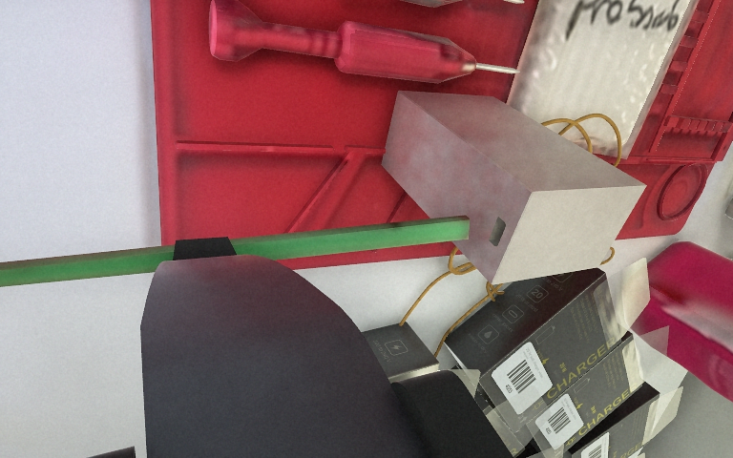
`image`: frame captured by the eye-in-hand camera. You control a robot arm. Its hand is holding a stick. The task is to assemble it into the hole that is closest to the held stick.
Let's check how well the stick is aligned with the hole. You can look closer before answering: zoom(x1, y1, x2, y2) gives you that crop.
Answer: zoom(360, 130, 530, 300)
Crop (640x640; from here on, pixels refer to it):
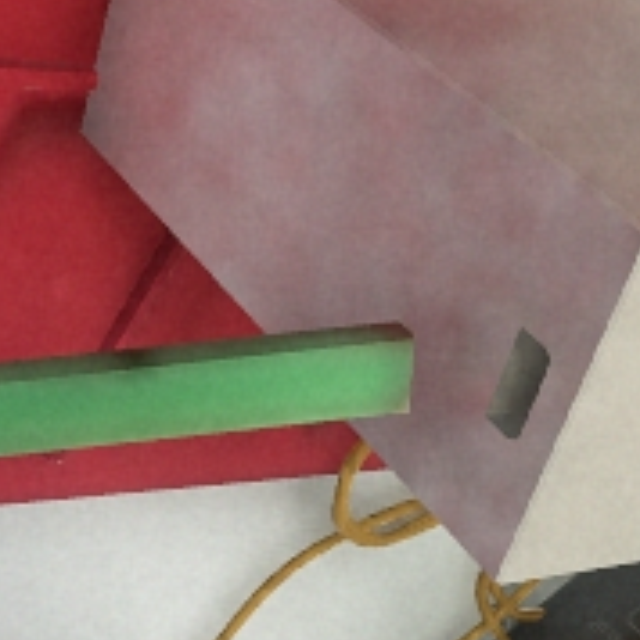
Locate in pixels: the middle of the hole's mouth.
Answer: (518, 386)
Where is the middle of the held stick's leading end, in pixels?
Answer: (413, 372)
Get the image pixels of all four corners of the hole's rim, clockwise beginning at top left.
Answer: (521, 326), (554, 355), (515, 446), (484, 416)
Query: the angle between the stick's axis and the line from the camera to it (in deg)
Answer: 52
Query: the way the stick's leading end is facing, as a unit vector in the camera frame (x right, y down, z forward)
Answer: [0.90, -0.08, 0.43]
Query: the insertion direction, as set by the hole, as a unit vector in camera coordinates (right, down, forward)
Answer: [0.90, -0.08, 0.43]
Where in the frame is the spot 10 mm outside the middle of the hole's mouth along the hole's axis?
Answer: (410, 397)
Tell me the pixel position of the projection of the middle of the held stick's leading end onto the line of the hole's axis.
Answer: (462, 392)
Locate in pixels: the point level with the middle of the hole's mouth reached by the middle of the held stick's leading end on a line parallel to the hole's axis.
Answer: (467, 366)
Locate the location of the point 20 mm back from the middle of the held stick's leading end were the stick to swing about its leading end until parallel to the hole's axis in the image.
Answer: (187, 393)
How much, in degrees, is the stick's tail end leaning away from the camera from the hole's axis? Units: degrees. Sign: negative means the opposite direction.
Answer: 0
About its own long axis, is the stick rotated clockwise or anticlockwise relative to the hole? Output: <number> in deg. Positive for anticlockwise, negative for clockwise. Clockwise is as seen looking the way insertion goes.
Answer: +5
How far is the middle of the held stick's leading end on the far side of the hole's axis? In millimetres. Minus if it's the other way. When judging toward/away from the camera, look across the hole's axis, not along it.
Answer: +5.4
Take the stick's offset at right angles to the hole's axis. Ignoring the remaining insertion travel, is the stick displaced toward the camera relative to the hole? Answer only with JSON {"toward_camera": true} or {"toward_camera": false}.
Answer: {"toward_camera": false}
